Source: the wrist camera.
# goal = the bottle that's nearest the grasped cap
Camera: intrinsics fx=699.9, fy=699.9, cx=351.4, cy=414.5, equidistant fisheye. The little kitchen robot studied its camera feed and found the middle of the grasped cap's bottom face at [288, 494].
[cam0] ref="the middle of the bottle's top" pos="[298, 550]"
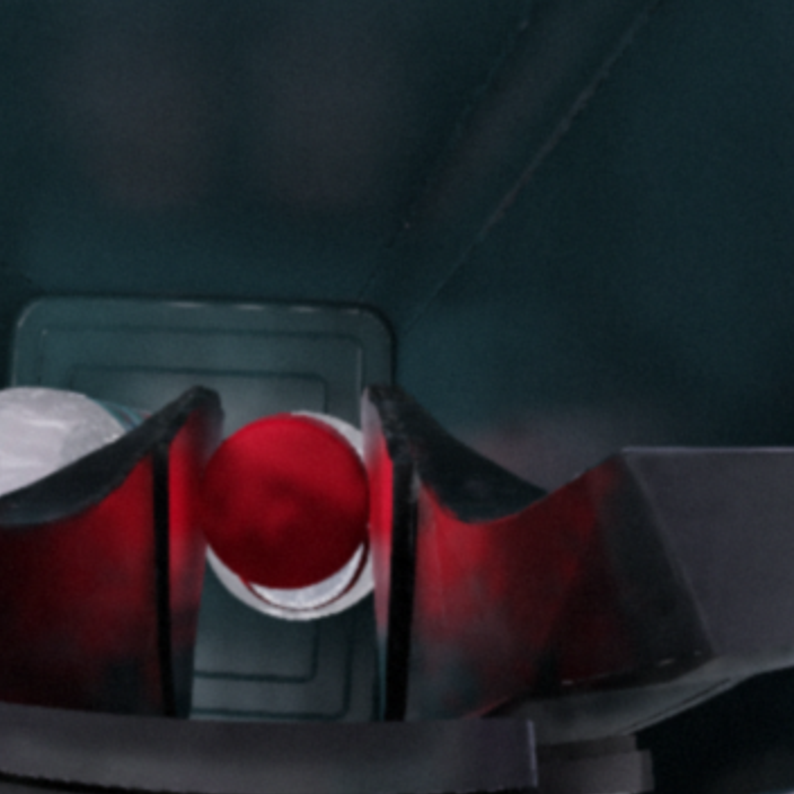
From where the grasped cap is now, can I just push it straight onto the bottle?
No. Swing the grasped cap's rear end 4° to the right and 6° toward the top of the picture, pivoting on its leading end. Shift the grasped cap 1.9 mm to the right and 11.6 mm toward the bottom of the picture. Then guide it straight on.
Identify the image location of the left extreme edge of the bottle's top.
[237, 550]
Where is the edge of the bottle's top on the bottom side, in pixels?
[299, 610]
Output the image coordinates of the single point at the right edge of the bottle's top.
[360, 549]
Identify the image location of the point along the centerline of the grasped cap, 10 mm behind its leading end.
[283, 504]
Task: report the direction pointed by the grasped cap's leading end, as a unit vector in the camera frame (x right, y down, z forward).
[0.00, -0.06, 1.00]
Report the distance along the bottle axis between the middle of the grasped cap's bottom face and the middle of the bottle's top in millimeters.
Unclear when looking along the axis: probably 0 to 7 mm. A look from the side would help.
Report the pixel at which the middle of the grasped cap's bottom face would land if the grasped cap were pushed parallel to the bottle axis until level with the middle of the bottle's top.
[289, 493]
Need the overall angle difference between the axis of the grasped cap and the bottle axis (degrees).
7
